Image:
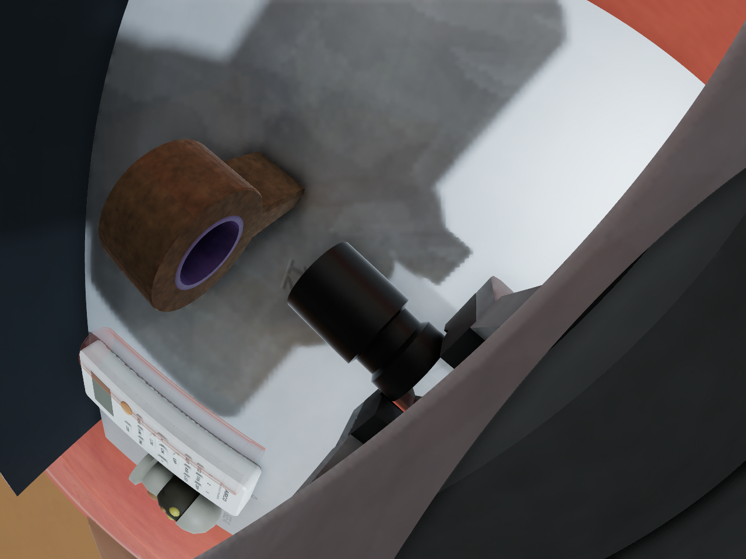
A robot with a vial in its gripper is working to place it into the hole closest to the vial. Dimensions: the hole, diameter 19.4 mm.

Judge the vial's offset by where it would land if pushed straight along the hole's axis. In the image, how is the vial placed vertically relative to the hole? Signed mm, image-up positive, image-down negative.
+12.9 mm

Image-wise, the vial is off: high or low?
High

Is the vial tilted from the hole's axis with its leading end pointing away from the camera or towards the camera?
away

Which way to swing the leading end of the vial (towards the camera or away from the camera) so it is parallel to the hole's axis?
towards

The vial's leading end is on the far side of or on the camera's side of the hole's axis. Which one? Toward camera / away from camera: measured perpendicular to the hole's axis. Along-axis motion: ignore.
camera's side

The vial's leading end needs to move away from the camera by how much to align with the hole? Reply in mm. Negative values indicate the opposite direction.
4.1

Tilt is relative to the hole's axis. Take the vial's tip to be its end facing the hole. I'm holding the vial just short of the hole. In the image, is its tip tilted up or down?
Up

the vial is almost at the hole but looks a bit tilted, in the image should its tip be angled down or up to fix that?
its tip should be angled down.
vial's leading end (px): (318, 274)
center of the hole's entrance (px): (210, 253)
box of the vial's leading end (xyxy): [287, 241, 348, 304]
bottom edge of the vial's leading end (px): (288, 304)
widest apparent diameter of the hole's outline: 81 px
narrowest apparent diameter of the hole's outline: 31 px
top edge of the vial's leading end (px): (348, 244)
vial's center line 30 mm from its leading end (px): (420, 370)
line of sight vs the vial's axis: 76°
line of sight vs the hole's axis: 67°
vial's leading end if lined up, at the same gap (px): (282, 319)
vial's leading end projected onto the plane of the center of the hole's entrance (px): (241, 207)
